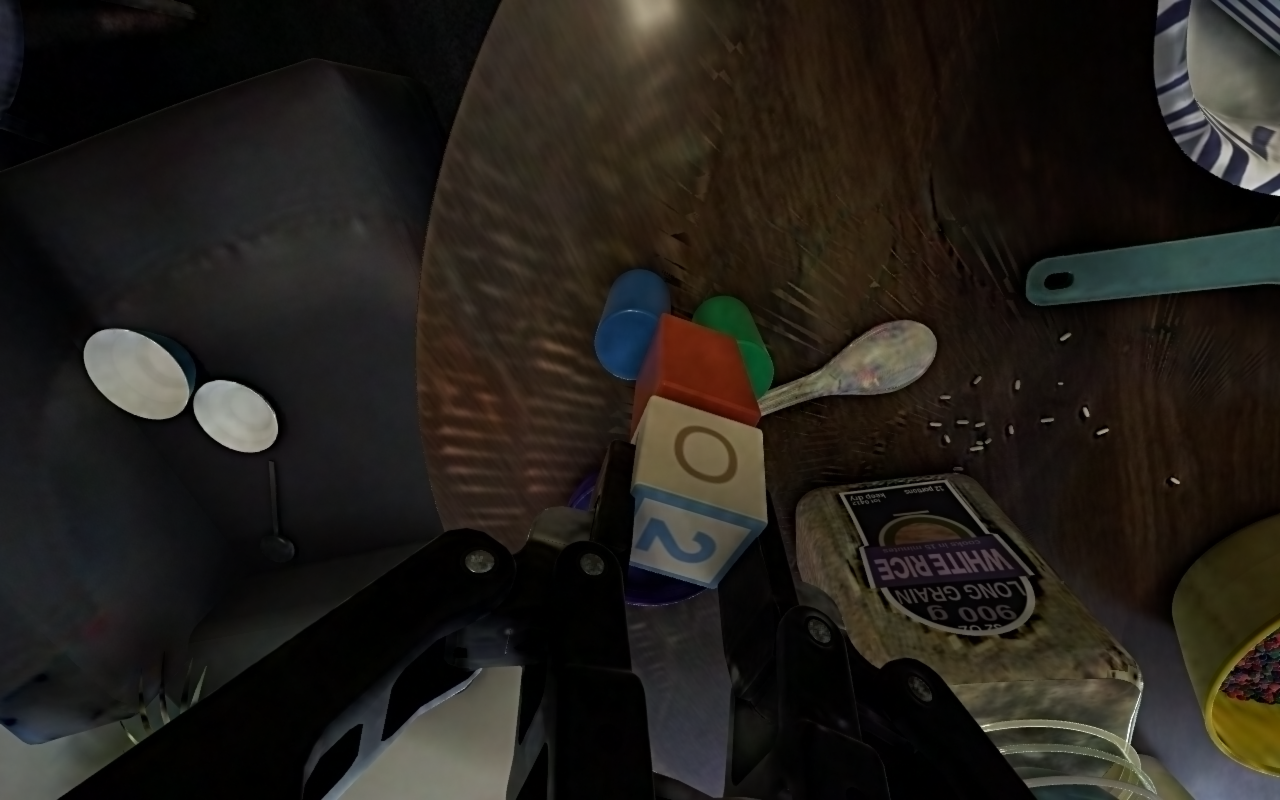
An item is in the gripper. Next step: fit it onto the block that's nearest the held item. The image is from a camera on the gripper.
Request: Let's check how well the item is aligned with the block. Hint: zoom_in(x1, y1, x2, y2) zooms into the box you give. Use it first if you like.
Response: zoom_in(600, 350, 850, 600)
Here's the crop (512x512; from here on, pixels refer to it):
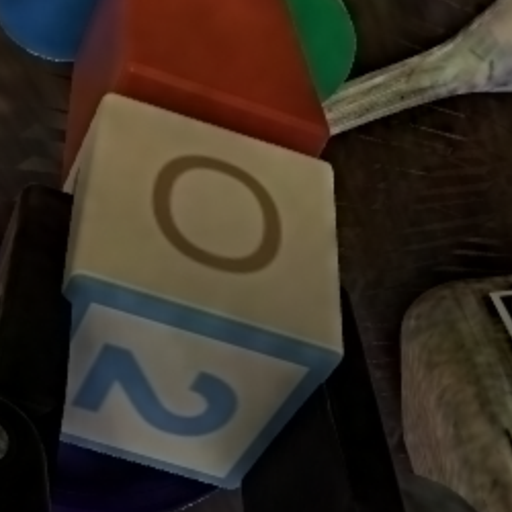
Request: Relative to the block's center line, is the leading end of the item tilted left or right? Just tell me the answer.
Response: Right
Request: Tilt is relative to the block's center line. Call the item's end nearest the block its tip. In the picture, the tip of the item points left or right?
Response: right
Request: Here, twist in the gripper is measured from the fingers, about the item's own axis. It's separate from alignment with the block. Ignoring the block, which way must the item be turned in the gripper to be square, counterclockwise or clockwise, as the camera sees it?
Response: It must be turned clockwise in the gripper.
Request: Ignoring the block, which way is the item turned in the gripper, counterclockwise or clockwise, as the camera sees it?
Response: It's turned counterclockwise in the gripper.
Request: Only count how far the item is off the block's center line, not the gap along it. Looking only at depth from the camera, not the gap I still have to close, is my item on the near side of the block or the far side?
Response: It's on the near side.
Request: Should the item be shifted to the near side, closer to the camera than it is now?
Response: No
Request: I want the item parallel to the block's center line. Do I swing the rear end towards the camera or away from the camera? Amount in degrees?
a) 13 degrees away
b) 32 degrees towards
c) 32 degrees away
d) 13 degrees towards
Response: d
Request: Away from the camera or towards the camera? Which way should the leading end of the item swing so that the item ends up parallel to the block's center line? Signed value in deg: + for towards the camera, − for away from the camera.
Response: -13
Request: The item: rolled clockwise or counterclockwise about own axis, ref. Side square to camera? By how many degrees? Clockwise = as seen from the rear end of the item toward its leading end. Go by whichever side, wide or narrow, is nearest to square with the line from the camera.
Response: 17 degrees clockwise
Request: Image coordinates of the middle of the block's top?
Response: (189, 187)
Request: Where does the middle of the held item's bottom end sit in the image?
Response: (179, 201)
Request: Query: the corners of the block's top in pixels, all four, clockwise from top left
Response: (126, 61), (336, 132), (246, 301), (52, 239)
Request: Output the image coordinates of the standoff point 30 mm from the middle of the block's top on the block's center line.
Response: (201, 327)
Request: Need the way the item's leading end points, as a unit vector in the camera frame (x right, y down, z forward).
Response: [0.13, -0.65, 0.75]
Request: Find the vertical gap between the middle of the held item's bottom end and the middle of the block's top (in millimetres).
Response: 4.8
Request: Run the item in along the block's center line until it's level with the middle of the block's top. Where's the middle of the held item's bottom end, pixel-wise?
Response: (177, 182)
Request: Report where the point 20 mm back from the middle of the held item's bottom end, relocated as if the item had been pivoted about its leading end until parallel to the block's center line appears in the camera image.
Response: (185, 293)
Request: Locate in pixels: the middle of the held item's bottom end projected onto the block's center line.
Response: (191, 206)
